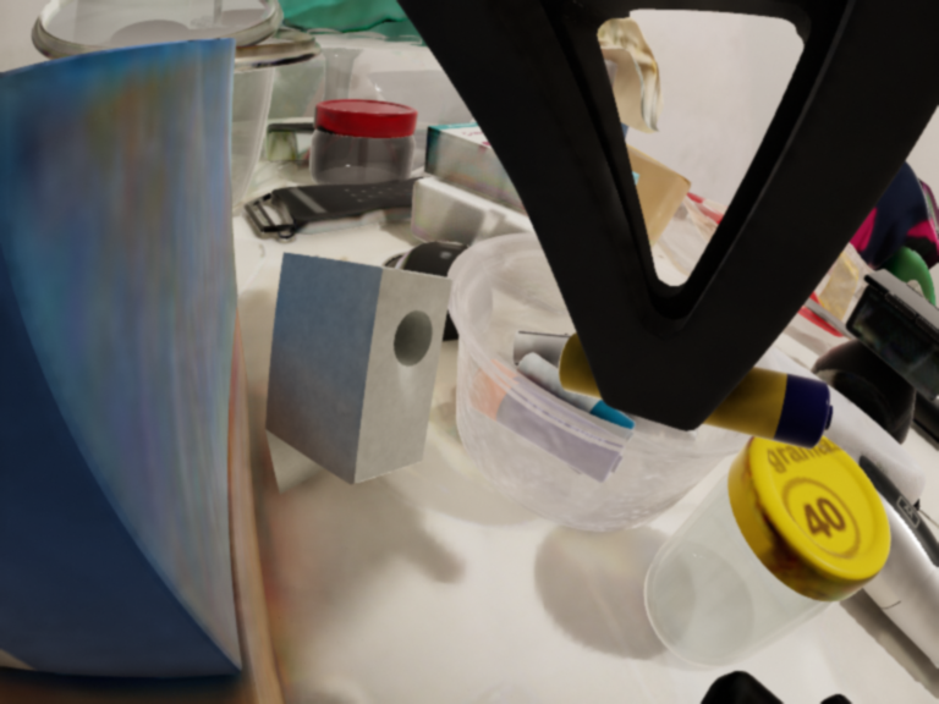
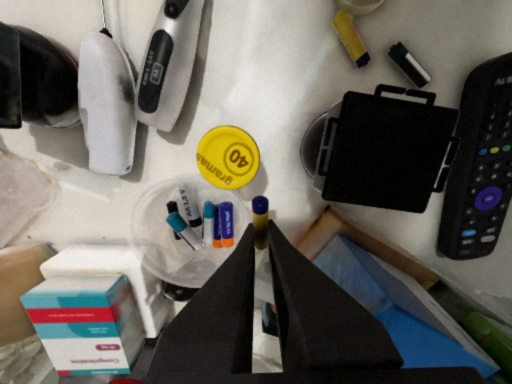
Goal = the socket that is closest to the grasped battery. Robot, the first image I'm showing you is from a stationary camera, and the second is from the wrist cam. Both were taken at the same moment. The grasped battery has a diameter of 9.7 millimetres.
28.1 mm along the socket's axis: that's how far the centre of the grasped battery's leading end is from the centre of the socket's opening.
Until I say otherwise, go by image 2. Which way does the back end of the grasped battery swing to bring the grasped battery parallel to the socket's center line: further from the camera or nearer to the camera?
further
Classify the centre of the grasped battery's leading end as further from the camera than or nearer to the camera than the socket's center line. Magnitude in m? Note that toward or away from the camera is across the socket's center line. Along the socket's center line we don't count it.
nearer, 0.0005 m
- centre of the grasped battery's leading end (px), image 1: (569, 360)
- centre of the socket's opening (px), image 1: (413, 338)
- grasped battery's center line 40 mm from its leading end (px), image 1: (817, 415)
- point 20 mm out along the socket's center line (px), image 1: (507, 365)
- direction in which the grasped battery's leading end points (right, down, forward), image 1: [-0.81, -0.19, 0.56]
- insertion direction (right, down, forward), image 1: [-0.81, -0.23, 0.53]
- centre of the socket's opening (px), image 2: (269, 267)
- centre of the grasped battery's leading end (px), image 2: (261, 244)
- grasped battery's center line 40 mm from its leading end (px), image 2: (260, 201)
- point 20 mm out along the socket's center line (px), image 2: (269, 251)
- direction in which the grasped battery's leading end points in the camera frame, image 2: [0.04, 0.80, 0.60]
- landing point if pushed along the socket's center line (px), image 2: (261, 267)
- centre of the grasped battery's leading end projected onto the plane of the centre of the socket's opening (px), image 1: (434, 325)
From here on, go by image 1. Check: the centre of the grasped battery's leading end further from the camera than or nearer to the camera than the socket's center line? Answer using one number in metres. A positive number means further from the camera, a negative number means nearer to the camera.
0.0050
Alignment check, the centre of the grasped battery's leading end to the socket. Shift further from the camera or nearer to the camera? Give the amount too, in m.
nearer, 0.0050 m
